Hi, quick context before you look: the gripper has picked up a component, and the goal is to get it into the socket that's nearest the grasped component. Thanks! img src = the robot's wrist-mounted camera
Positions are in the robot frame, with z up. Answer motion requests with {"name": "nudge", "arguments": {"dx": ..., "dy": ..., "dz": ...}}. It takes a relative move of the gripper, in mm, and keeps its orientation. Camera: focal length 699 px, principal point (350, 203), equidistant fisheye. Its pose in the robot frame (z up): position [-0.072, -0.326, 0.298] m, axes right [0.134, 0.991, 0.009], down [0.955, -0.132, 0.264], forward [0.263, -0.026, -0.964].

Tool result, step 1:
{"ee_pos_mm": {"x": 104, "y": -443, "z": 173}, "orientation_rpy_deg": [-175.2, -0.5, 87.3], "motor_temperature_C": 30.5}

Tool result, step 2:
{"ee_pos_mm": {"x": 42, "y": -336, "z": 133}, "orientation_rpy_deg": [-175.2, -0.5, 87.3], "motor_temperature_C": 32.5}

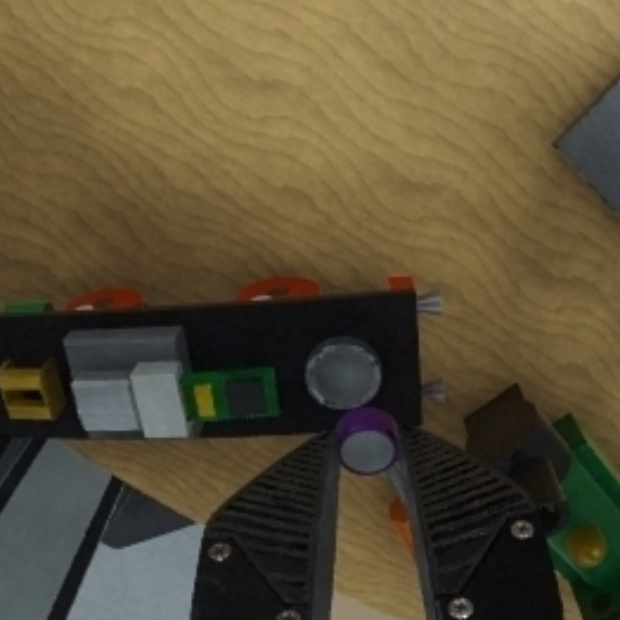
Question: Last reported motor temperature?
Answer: 32.5 C
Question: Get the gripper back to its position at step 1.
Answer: {"name": "nudge", "arguments": {"dx": 62, "dy": -107, "dz": 40}}
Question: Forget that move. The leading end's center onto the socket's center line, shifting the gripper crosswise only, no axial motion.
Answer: {"name": "nudge", "arguments": {"dx": -10, "dy": -5, "dz": 0}}
